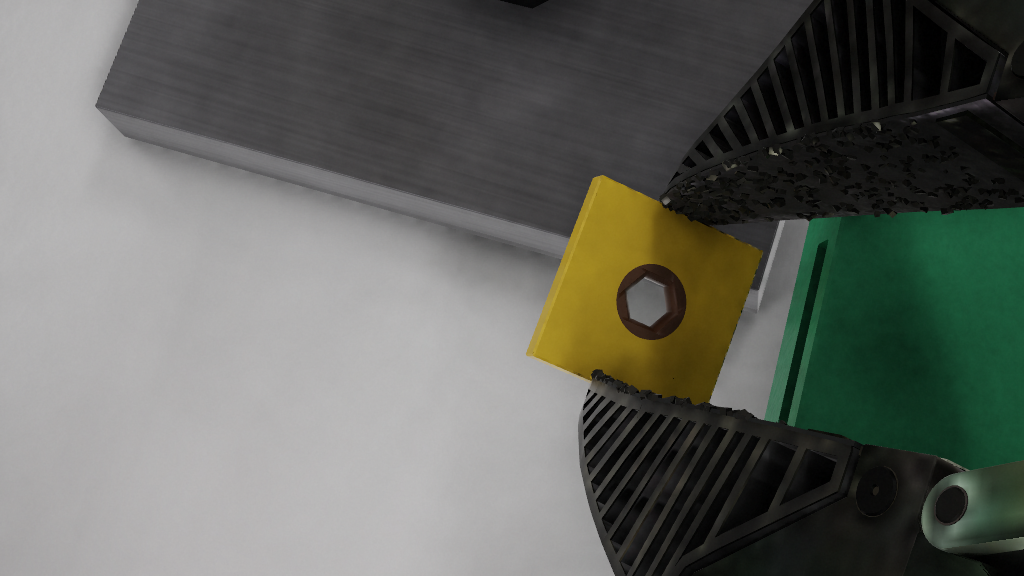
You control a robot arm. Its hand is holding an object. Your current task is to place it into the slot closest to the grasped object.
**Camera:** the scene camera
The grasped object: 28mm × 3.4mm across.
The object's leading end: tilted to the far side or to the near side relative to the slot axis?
far side
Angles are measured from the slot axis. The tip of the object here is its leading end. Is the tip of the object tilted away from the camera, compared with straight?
Yes
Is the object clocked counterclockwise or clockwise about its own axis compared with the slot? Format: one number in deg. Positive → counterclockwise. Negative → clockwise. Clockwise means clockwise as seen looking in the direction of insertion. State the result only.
-6
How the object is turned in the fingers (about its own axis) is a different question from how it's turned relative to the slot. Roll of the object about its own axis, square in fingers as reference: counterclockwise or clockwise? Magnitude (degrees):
clockwise, 1°
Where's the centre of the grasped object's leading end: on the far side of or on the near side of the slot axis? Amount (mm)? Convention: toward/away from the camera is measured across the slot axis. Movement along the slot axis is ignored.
far side, 5.5 mm
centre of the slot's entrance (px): (802, 333)
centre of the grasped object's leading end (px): (728, 338)
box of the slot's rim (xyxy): [776, 238, 829, 429]
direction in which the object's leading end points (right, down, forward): [0.88, 0.39, 0.28]
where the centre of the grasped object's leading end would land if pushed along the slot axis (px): (783, 355)
